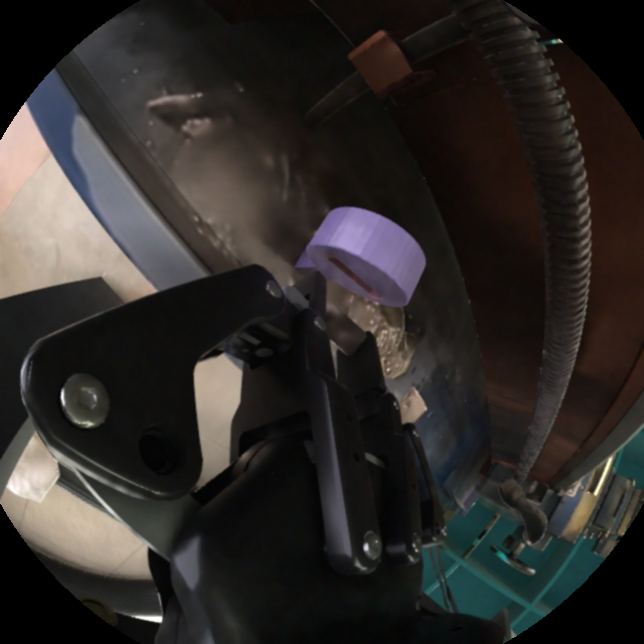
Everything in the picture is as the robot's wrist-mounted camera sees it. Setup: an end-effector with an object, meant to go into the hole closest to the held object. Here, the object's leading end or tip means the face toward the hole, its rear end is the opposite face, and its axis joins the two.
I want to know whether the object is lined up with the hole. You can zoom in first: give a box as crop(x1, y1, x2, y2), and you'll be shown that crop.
crop(290, 210, 420, 340)
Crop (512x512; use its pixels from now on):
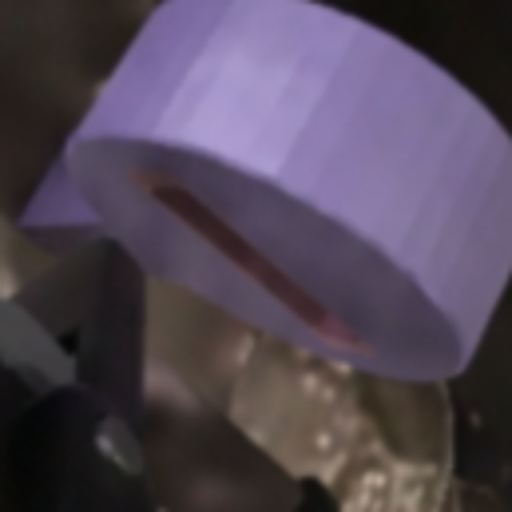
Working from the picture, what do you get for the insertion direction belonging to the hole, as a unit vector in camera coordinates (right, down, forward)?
[0.49, -0.87, 0.08]
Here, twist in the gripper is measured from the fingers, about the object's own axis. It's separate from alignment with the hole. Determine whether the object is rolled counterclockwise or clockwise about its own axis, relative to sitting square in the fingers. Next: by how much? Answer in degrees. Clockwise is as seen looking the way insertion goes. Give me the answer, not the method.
counterclockwise, 25 deg
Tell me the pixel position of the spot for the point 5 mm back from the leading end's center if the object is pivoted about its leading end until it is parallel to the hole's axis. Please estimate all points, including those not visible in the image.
(172,427)
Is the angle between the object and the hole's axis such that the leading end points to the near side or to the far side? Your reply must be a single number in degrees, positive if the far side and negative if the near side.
4
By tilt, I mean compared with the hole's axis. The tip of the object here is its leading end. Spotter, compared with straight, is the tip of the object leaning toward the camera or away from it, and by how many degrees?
Away from the camera, 4°
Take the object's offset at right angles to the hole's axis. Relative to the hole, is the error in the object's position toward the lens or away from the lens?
Toward the lens
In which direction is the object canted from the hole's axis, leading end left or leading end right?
right
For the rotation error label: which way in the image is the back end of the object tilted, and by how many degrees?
Left, 11°
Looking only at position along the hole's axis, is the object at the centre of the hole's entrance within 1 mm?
no
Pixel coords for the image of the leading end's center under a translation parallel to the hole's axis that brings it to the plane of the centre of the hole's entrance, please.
(269,252)
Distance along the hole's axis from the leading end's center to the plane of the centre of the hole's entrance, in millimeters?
21.3 mm
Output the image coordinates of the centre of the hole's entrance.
(259,268)
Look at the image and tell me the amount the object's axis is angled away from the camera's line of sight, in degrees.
77 deg
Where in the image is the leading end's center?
(191,393)
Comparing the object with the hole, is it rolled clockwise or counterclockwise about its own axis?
counterclockwise
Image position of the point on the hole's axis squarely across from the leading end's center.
(186,401)
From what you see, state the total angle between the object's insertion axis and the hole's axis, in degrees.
12 deg
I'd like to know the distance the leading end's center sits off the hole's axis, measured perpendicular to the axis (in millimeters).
8.5 mm
